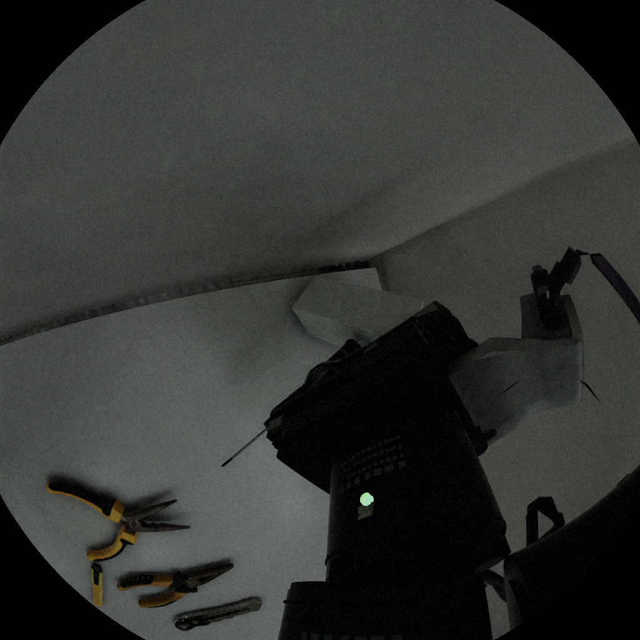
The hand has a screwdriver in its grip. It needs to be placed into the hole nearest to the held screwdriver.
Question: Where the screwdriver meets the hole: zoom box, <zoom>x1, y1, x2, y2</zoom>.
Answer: <zoom>310, 290, 410, 390</zoom>
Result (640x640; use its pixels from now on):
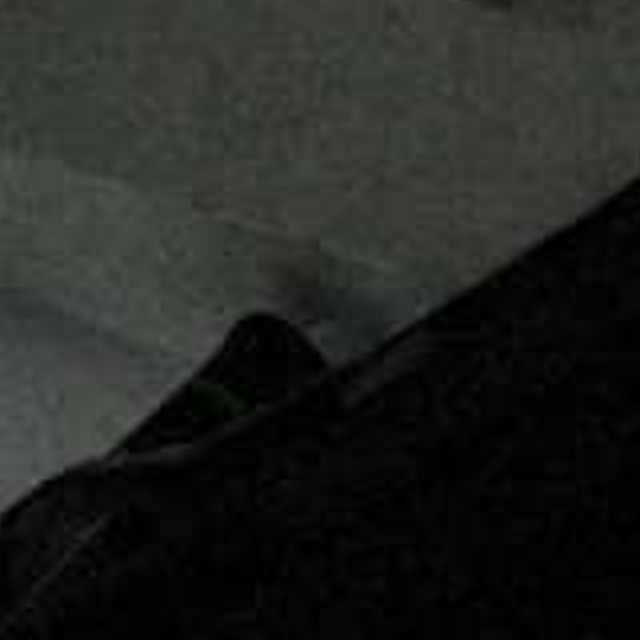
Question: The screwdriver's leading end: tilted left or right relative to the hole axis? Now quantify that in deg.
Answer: Right, 14°
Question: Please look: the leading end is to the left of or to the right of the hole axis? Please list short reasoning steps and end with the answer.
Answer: Leading end at [299, 358], hole at [382, 373]
Gap along the axis ≈ 5.6 mm
Pushed straight in, it lands at [319, 324]
Its miss has a component of 78.7 px left
Scale that way ≈ 7.5 px/mm
Offset = 78.7 / 7.5 = 10.5 mm
Final answer: Left
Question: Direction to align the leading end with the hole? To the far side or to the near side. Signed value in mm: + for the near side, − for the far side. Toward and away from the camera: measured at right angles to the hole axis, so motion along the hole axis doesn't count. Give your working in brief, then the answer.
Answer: Leading end at [299, 358], hole at [382, 373]
Gap along the axis ≈ 5.6 mm
Pushed straight in, it lands at [319, 324]
Its miss has a component of 10.9 px to the near side
Scale that way ≈ 3.07 px/mm
Offset = 10.9 / 3.07 = 3.6 mm
Final answer: -3.6
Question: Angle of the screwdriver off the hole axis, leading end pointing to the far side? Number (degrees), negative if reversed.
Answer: -1
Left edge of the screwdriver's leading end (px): [249, 310]
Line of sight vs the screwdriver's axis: 70°
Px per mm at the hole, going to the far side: 3.0
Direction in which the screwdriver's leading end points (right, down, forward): [0.72, -0.62, 0.31]
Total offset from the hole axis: 11.1 mm
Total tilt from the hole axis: 14°
